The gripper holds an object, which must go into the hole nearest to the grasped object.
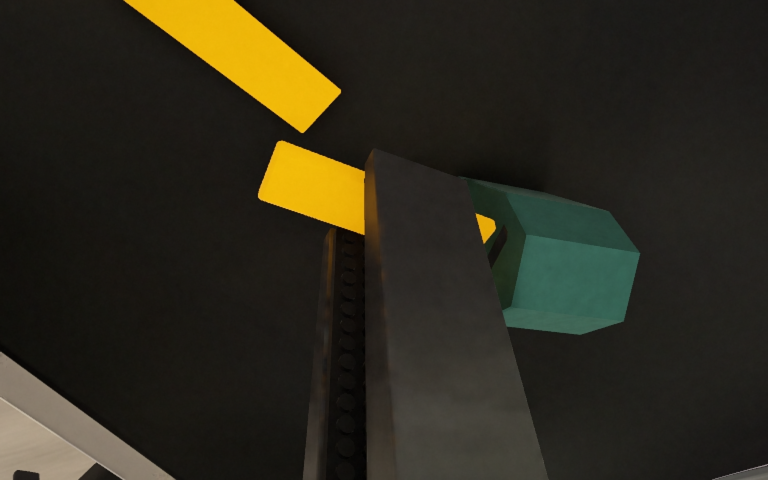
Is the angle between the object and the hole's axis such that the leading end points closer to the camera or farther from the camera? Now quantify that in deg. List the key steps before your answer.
If it were straight, the object would be seen about 65° from end-on
It's seen about 64° from end-on
Its rear end leans 65 - 64 = 1° closer to the camera, so its leading end points farther from the camera
So: farther, 1 deg
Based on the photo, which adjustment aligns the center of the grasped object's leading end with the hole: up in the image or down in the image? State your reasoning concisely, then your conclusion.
Leading end at [479, 247], hole at [491, 258]
Gap along the axis ≈ 3.5 mm
Pushed straight in, it lands at [493, 249]
Its miss has a component of 9.6 px up in the image
Scale that way ≈ 4.27 px/mm
Offset = 9.6 / 4.27 = 2.2 mm
So: down
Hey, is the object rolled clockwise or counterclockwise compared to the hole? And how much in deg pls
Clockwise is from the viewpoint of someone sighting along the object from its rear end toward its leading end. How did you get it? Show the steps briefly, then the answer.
Across its leading end, its midline runs from [463, 267] to [497, 225]
Matched to the hole, that would run from [463, 269] to [496, 222]
So it's rolled about 7° clockwise
So: clockwise, 7 deg
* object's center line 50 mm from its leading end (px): [271, 172]
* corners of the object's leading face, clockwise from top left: [496, 221], [498, 229], [463, 271], [462, 263]
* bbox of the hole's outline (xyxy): [476, 227, 505, 285]
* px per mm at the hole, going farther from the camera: 1.9
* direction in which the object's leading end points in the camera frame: [0.91, 0.31, 0.28]
